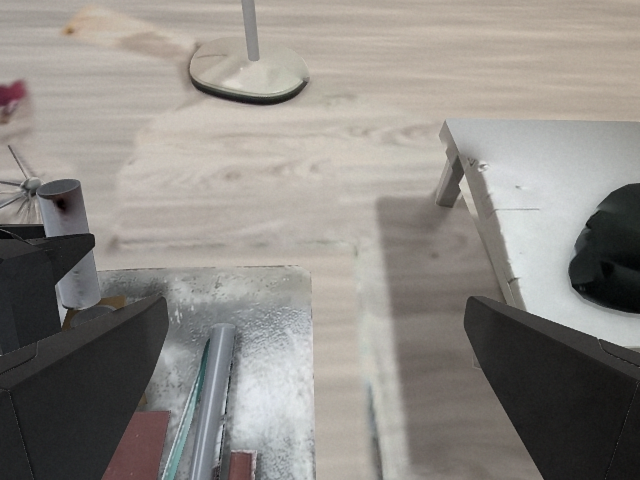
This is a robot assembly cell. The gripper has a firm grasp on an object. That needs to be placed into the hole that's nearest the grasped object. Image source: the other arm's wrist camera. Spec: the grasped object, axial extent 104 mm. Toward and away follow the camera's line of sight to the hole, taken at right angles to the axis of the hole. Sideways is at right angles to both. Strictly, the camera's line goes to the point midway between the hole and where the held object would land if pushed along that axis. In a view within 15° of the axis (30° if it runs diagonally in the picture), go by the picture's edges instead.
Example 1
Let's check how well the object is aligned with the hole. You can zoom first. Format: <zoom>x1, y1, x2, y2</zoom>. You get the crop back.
<zoom>0, 170, 210, 380</zoom>
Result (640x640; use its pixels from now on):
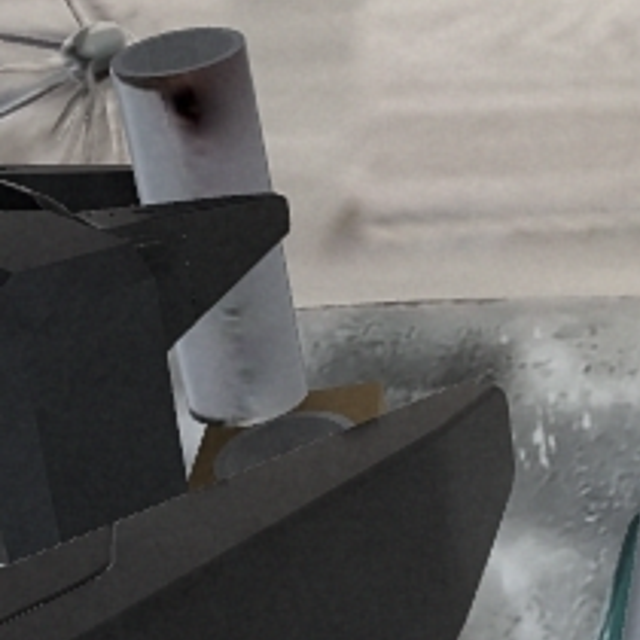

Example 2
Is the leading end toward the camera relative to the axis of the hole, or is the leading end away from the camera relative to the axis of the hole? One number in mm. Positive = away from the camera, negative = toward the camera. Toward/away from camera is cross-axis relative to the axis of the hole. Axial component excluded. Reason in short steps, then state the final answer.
Leading end at (249, 399), hole at (287, 448)
Gap along the axis ≈ 9.8 mm
Pushed straight in, it lands at (255, 428)
Its miss has a component of 26.8 px away from the camera
Scale that way ≈ 1.75 px/mm
Offset = 26.8 / 1.75 = 15.3 mm
=> 15.3

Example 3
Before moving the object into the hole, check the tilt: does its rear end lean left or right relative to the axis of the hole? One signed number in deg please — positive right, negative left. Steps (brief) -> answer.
Leading end at (249, 399)
50 mm back along its center line: (216, 238)
If it were straight, that would be at (216, 237)
The difference has a component of 0.3 px left
At about 4.46 px/mm, that's 0.3 / 4.46 = 0.1 mm
Its rear end leans asin(0.1 / 50) = 0° that way
=> 0

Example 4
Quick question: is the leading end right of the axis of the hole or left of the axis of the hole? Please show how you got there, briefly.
Leading end at (249, 399), hole at (287, 448)
Gap along the axis ≈ 9.8 mm
Pushed straight in, it lands at (255, 428)
Its miss has a component of 27.4 px left
Scale that way ≈ 4.18 px/mm
Offset = 27.4 / 4.18 = 6.6 mm
=> Left

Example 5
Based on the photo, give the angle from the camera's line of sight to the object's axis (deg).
61 degrees

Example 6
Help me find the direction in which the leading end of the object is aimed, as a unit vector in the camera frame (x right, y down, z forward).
[-0.07, 0.92, 0.38]

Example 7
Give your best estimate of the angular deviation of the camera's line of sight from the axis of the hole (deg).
60 degrees
